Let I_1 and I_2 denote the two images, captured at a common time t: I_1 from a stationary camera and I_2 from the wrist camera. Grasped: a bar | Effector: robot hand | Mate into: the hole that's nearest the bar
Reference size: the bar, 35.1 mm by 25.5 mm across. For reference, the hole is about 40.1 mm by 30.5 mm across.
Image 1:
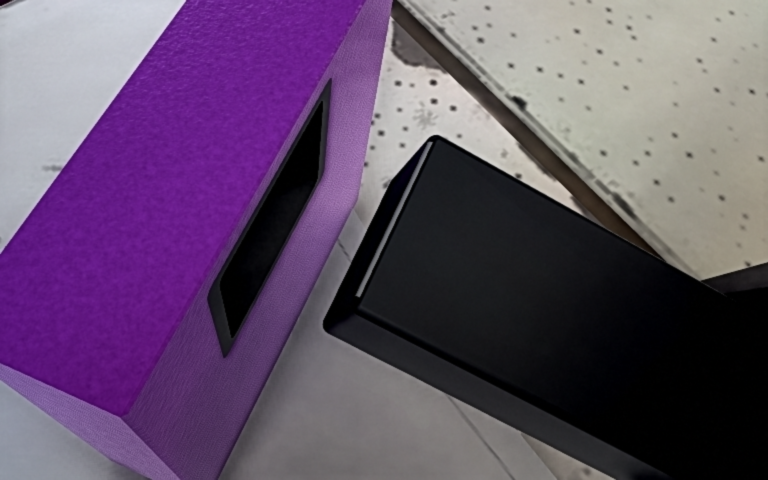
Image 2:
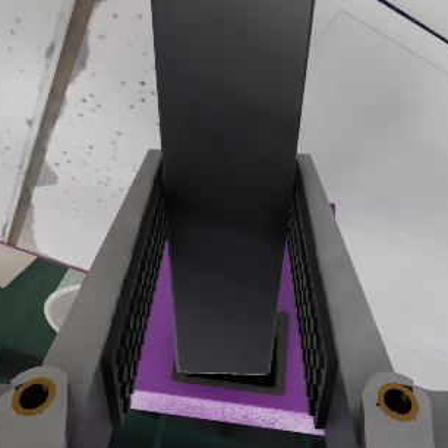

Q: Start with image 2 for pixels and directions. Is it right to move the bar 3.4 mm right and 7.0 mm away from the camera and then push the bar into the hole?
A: Not yet. Tilt the bar's tail end 12° towards the camera, pivoting on its leading end. Twist it 6° clockwise, as seen from its tail end. Then make that move, and guide it straight in.
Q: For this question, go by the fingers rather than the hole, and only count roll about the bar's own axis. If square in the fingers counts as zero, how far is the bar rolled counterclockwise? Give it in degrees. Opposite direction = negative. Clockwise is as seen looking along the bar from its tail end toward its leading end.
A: -1
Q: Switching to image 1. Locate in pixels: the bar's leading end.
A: (373, 233)
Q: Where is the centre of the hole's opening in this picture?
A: (276, 223)
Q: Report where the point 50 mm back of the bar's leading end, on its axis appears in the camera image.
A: (605, 357)
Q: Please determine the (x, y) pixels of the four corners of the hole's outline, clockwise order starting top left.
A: (323, 97), (317, 180), (232, 340), (218, 282)
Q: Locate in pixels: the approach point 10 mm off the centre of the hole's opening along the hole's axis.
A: (324, 243)
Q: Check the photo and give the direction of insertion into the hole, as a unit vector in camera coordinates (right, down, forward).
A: [-0.92, -0.39, 0.07]
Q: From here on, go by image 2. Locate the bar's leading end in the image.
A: (224, 344)
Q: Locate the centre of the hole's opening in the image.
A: (233, 344)
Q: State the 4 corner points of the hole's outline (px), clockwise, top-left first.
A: (194, 306), (281, 317), (276, 388), (180, 375)
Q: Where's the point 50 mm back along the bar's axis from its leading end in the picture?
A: (227, 255)
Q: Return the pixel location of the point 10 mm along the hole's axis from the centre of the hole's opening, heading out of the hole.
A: (233, 335)
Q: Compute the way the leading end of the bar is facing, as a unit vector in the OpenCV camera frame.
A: [-0.04, 0.84, 0.55]
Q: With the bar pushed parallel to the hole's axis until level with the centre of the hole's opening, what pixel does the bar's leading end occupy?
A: (225, 361)
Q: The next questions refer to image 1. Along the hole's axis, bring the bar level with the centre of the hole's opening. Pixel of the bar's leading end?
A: (281, 194)
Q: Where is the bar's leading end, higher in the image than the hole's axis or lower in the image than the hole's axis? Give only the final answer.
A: higher
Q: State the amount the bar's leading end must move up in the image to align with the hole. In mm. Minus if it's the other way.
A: -5.2
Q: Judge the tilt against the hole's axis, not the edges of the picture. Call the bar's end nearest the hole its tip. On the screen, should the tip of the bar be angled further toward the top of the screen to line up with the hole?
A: No
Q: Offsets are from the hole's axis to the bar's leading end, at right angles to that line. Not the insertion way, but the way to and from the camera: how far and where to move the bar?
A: 5.7 mm farther from the camera
